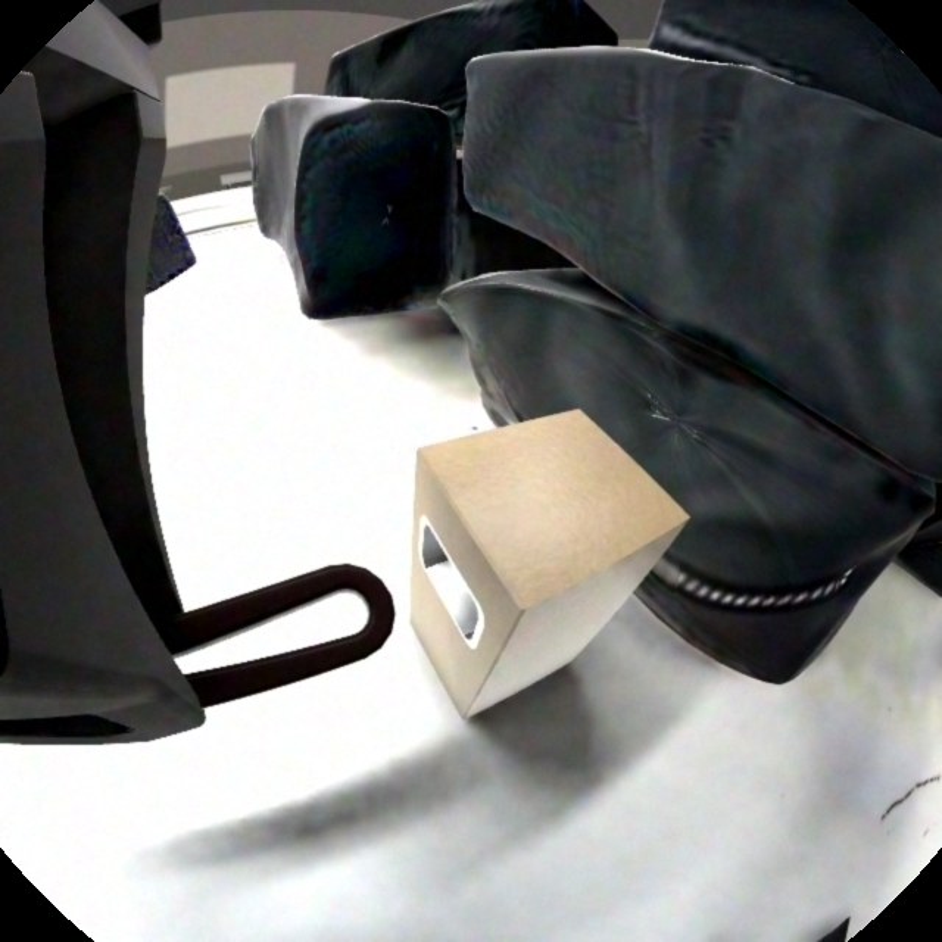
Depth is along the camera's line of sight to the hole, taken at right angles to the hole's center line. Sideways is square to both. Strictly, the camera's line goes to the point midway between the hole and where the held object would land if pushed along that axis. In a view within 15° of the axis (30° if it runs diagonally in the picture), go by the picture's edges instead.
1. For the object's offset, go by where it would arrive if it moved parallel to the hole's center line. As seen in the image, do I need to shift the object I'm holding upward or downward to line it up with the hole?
downward
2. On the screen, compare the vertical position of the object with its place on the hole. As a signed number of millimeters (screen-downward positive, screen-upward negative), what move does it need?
+1.3 mm
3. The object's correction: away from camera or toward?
Away from the camera.
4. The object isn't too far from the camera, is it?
No, it isn't.
